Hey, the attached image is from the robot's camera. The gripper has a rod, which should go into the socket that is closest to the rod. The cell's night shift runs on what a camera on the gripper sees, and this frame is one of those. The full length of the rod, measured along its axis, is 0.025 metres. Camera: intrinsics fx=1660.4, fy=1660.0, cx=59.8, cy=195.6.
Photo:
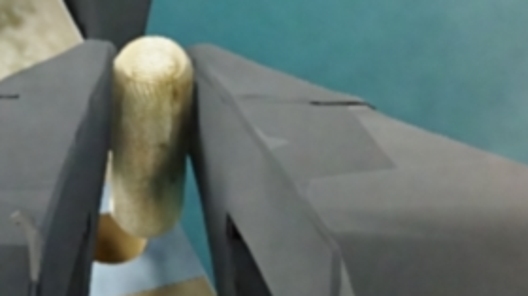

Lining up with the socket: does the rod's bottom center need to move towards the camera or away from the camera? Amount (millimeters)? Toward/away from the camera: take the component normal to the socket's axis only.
0.0 mm
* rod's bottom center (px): (146, 215)
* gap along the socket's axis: 3.8 mm
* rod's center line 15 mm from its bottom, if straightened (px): (151, 114)
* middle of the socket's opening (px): (110, 238)
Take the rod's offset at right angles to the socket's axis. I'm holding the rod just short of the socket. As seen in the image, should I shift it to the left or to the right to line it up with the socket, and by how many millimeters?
To the left, 3.8 mm
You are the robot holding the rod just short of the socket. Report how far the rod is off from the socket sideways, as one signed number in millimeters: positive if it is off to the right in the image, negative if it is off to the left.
+3.8 mm
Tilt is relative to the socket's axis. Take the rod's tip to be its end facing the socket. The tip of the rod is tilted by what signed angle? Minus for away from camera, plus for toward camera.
-6°
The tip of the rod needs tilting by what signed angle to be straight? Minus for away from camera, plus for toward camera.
+6°
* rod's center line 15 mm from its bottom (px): (150, 125)
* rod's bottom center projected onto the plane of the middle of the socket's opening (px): (145, 239)
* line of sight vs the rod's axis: 38°
